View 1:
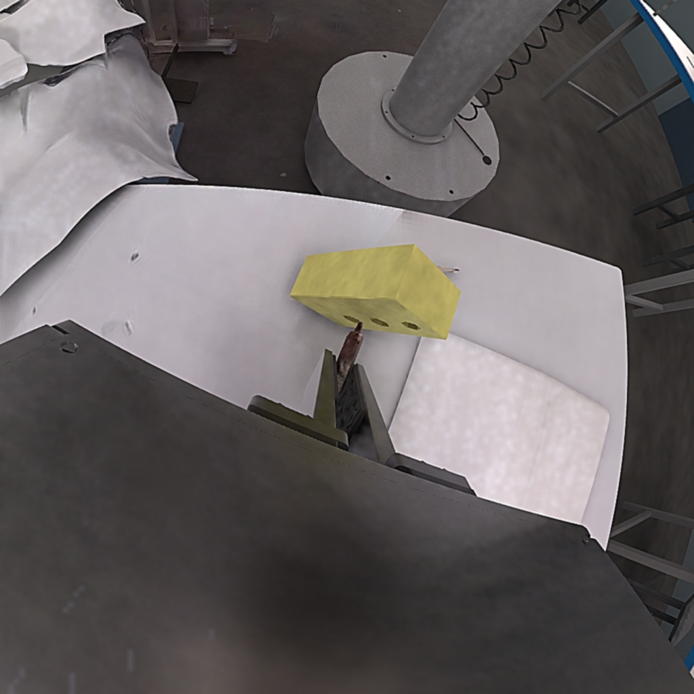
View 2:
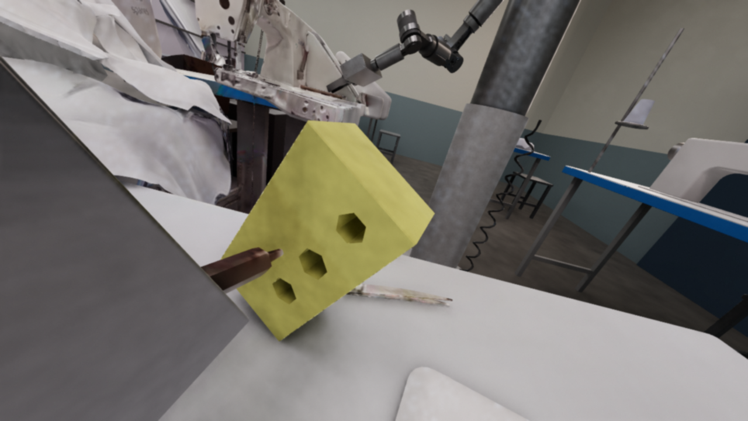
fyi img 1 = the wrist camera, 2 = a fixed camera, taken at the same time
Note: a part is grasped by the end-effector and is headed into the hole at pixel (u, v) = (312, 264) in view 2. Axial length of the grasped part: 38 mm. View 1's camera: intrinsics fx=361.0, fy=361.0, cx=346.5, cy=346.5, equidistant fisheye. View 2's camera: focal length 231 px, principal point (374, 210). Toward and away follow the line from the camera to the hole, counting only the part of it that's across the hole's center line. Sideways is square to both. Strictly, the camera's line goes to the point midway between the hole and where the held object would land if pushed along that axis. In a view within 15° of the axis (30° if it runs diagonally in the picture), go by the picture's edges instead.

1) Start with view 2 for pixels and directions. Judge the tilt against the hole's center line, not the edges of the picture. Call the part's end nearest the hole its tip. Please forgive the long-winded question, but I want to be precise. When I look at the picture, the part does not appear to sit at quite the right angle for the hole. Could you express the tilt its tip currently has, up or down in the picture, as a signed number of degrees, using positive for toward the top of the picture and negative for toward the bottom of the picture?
-6°
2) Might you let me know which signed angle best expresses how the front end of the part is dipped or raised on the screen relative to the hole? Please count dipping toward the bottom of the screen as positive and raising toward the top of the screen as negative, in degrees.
+6°
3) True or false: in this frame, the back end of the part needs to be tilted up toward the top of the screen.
False
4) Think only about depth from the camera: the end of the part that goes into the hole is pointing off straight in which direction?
Away from the camera
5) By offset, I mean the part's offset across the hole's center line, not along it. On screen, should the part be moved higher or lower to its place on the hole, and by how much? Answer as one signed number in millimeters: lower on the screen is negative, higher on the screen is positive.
-8.9 mm
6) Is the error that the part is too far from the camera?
Yes
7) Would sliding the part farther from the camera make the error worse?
Yes
